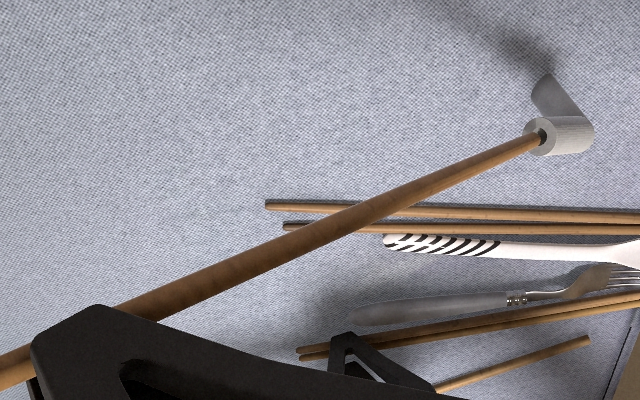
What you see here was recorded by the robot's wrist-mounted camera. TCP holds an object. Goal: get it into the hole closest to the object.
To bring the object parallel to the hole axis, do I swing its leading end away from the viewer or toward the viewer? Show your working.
Leading end at (533, 139)
50 mm back along its center line: (476, 164)
If it were straight, that would be at (455, 144)
The difference has a component of 18.2 px toward the viewer
At about 2.3 px/mm, that's 18.2 / 2.3 = 7.9 mm
Its tail end leans asin(7.9 / 50) = 9° that way, so its leading end points away from the viewer
Final answer: Toward

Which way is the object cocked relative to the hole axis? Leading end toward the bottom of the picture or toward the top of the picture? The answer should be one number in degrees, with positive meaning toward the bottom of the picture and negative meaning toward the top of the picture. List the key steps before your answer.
Leading end at (533, 139)
50 mm back along its center line: (476, 164)
If it were straight, that would be at (455, 144)
The difference has a component of 20.7 px toward the bottom of the picture
At about 2.83 px/mm, that's 20.7 / 2.83 = 7.3 mm
Its tail end leans asin(7.3 / 50) = 8° that way, so its leading end points toward the top of the picture
Final answer: -8
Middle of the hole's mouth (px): (538, 136)
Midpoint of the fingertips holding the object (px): (60, 336)
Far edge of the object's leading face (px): (525, 140)
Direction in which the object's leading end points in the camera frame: [0.64, -0.24, 0.73]

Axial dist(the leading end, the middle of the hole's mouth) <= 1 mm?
No
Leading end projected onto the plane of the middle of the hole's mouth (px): (538, 139)
